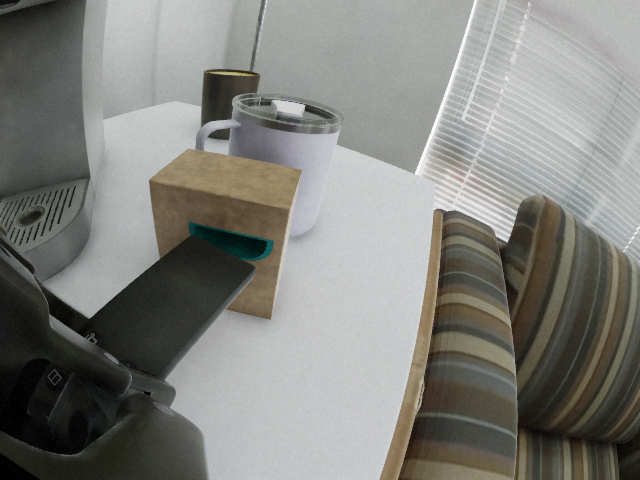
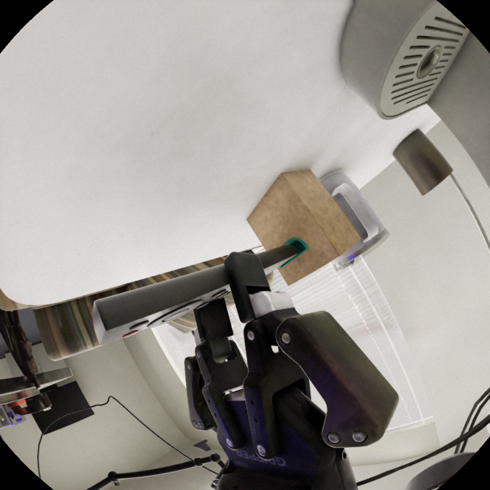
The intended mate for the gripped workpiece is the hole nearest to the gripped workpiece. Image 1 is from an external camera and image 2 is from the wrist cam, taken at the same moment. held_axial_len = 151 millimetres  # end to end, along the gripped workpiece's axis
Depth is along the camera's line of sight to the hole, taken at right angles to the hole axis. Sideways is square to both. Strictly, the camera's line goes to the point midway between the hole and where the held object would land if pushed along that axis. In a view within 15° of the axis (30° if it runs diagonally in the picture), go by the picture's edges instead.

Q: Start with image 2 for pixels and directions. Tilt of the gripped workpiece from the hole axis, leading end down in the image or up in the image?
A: down
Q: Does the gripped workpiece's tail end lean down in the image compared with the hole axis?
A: no
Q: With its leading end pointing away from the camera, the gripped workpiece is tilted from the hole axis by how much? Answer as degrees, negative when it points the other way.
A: 18
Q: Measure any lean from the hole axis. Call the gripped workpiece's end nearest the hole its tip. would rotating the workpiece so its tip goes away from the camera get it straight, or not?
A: no
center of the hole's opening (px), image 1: x=229, y=244
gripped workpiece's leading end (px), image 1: x=222, y=259
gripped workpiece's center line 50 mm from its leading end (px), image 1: x=148, y=332
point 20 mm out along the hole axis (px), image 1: x=216, y=270
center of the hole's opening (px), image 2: x=288, y=251
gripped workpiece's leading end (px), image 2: x=279, y=257
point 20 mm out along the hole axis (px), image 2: x=273, y=259
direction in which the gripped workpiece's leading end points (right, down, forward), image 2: [0.60, -0.14, 0.79]
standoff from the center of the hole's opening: 12.6 mm
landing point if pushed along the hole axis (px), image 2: x=288, y=252
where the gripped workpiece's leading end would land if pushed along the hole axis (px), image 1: x=230, y=243
